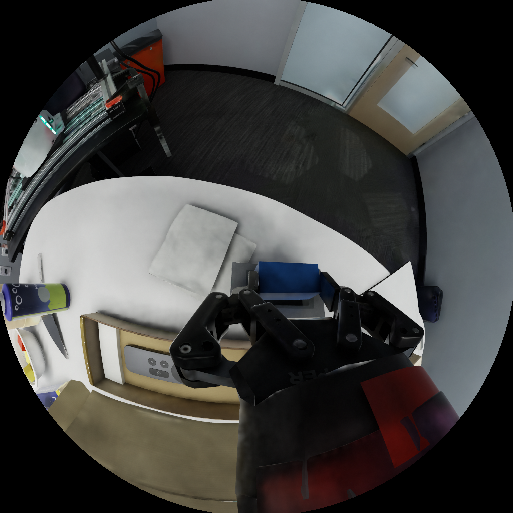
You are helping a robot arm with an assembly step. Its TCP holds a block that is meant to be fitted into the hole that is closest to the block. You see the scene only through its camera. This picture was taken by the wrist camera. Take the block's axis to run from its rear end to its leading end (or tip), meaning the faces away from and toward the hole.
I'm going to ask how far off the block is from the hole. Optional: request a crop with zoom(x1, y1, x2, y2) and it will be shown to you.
zoom(200, 220, 320, 340)
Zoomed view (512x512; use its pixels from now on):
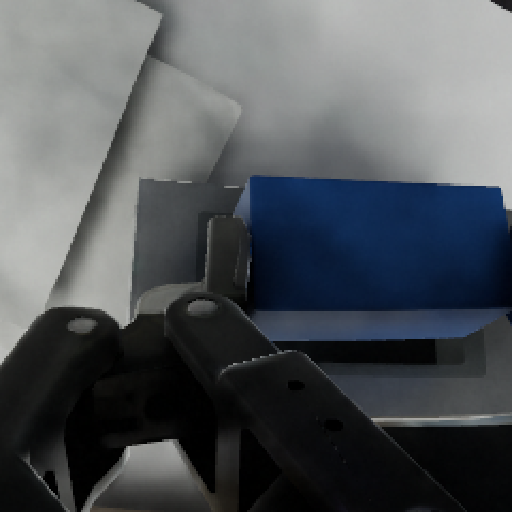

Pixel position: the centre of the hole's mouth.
(346, 297)

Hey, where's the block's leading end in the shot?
(348, 283)

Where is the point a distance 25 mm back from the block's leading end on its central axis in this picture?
(385, 249)

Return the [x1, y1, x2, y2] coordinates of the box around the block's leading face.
[226, 223, 465, 341]

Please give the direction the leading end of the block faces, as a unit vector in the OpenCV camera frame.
[-0.18, 0.43, 0.88]

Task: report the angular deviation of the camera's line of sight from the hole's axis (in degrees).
24°

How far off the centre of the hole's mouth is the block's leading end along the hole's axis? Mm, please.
7 mm

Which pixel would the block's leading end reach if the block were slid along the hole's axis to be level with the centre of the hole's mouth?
(340, 291)

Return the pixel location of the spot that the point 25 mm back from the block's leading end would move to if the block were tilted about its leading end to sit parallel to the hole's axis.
(385, 250)

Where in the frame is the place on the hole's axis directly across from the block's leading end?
(355, 289)

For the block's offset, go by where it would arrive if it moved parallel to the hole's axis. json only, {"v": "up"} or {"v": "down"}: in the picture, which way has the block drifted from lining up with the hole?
{"v": "up"}

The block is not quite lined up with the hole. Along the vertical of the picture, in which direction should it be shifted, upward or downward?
Downward

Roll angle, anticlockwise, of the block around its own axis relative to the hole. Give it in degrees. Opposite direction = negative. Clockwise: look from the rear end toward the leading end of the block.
3

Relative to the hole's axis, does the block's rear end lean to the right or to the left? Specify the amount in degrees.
0°
